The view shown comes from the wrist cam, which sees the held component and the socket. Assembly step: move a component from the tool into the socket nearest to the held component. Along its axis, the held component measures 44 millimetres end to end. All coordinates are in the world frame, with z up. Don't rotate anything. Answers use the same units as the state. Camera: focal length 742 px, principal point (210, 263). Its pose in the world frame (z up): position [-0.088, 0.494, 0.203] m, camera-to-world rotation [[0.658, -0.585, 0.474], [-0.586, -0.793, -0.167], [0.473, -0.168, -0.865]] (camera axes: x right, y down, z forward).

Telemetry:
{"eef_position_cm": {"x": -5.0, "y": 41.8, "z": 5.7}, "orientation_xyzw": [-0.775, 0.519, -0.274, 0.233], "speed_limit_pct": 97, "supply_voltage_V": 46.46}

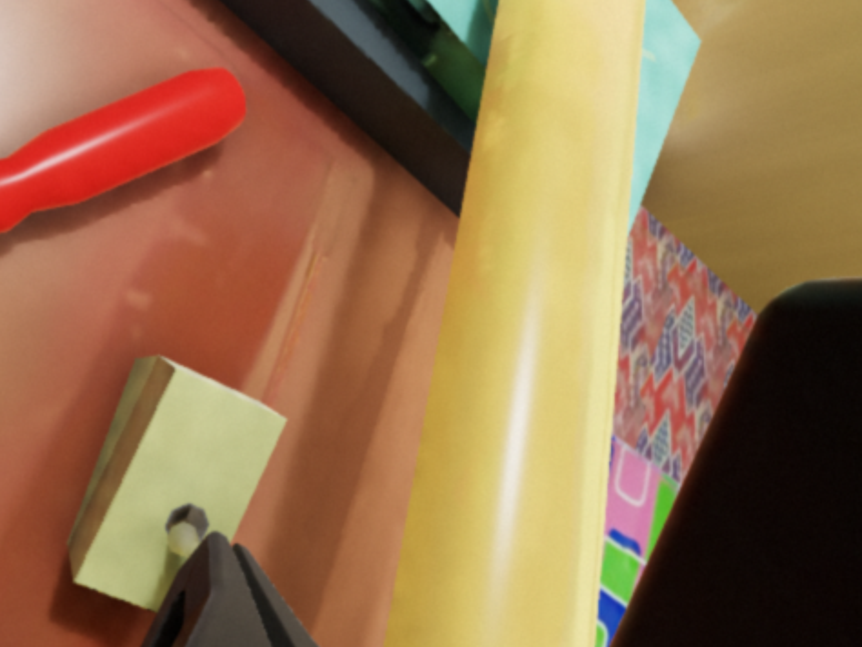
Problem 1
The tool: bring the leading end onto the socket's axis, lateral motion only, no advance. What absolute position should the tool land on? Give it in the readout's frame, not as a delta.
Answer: {"x": -4.7, "y": 41.9, "z": 5.8}
